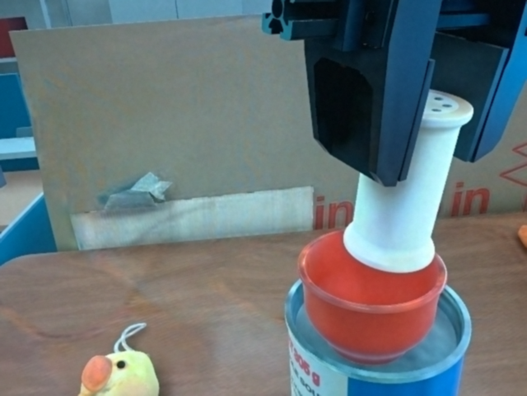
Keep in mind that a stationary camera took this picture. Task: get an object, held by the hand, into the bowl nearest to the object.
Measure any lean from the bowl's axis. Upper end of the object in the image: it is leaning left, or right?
right

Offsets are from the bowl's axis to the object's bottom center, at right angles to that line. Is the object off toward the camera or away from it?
away

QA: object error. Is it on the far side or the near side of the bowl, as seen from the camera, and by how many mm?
Far side, 6.8 mm

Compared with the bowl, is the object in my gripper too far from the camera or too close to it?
It's too far from the camera.

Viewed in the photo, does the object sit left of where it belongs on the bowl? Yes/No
No

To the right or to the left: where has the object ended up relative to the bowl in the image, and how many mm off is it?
To the right, 5.4 mm

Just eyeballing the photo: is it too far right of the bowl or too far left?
It's too far right.

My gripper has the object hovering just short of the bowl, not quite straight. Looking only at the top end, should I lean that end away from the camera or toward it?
Away from the camera.

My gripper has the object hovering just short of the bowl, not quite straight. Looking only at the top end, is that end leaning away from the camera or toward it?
Toward the camera.
